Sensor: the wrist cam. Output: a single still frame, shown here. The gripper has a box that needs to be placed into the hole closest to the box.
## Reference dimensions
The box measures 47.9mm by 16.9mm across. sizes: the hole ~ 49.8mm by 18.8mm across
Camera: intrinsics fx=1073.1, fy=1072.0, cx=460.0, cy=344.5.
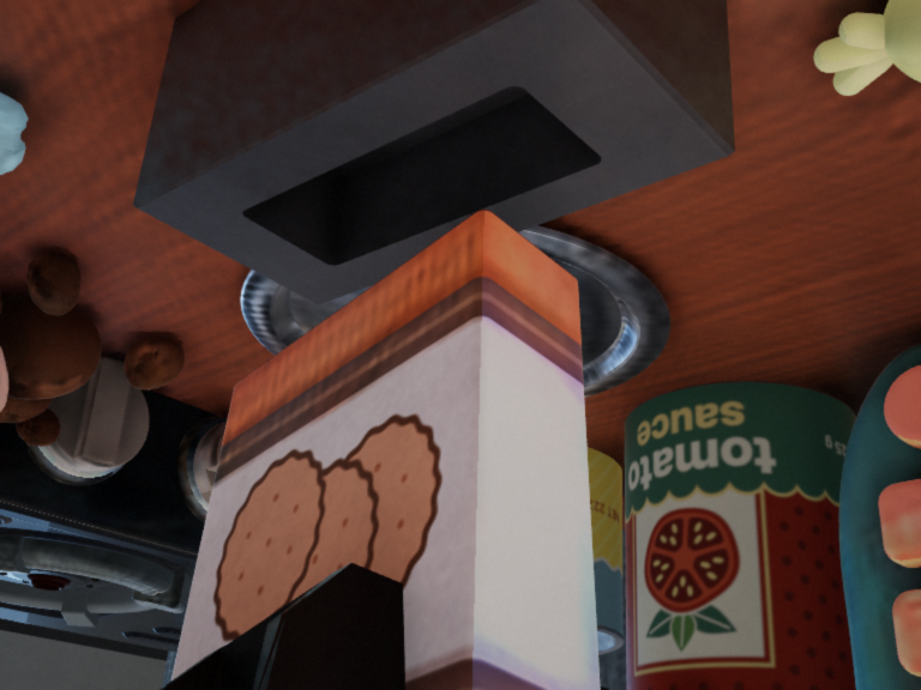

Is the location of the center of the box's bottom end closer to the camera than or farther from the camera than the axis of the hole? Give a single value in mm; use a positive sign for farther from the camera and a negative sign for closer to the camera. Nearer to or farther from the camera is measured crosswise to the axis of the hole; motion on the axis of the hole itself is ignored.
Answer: 2
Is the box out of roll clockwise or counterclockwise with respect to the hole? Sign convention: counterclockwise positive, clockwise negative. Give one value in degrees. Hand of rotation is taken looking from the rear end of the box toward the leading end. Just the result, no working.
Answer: 6.0
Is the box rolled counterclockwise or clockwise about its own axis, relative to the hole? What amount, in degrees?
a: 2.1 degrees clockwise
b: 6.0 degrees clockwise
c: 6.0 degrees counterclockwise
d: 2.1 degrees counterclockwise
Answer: c
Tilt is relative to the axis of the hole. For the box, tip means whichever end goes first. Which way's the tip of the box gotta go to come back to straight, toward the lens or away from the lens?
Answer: Toward
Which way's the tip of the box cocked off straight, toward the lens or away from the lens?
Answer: Away
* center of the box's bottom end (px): [395, 331]
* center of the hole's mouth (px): [411, 188]
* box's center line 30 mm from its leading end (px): [376, 535]
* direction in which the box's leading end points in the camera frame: [0.03, -0.76, 0.65]
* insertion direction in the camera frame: [0.06, -0.90, 0.42]
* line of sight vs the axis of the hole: 56.9 degrees
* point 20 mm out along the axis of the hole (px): [398, 320]
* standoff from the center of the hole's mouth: 21 mm
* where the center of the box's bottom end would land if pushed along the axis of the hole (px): [409, 196]
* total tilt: 15.5 degrees
